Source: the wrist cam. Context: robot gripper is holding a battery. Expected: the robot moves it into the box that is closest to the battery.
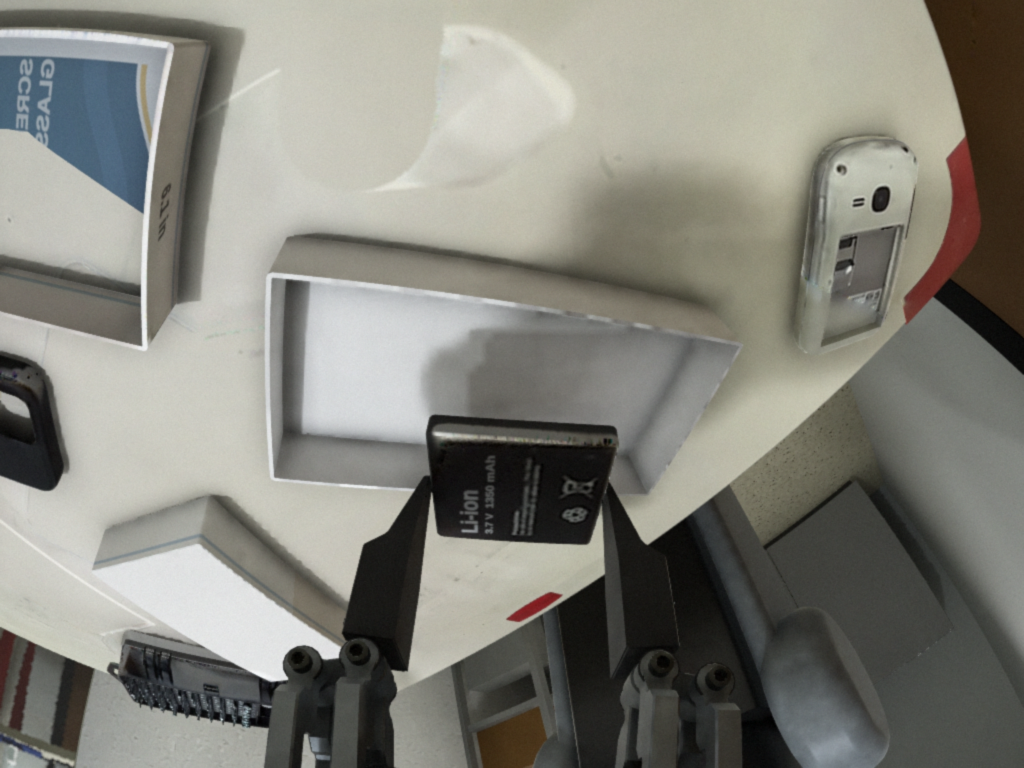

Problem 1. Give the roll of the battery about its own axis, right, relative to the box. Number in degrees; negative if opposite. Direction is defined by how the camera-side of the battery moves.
-13.1
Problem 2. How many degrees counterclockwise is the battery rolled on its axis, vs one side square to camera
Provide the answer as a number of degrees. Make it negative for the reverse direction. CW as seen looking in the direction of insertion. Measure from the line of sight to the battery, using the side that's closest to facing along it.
-2.2
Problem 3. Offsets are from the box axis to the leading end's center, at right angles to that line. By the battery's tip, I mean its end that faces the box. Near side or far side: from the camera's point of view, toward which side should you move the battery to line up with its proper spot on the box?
Near side
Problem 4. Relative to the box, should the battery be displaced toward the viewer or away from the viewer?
Toward the viewer
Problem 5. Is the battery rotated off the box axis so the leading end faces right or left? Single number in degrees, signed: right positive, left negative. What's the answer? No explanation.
13.3
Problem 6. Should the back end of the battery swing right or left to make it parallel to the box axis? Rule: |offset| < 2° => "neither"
Right
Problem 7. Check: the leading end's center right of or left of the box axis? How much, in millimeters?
Left, 2.0 mm
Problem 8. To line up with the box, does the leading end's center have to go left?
No
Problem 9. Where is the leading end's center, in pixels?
[518, 478]
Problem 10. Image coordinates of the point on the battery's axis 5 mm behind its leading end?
[518, 491]
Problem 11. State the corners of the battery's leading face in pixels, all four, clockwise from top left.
[428, 412], [618, 424], [588, 527], [438, 518]
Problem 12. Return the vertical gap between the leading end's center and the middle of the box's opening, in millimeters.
24.0 mm
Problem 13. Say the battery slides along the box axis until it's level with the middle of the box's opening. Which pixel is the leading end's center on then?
[504, 426]
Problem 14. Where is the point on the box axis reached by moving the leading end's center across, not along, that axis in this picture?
[521, 466]
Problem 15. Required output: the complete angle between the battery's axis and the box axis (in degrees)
13.4°
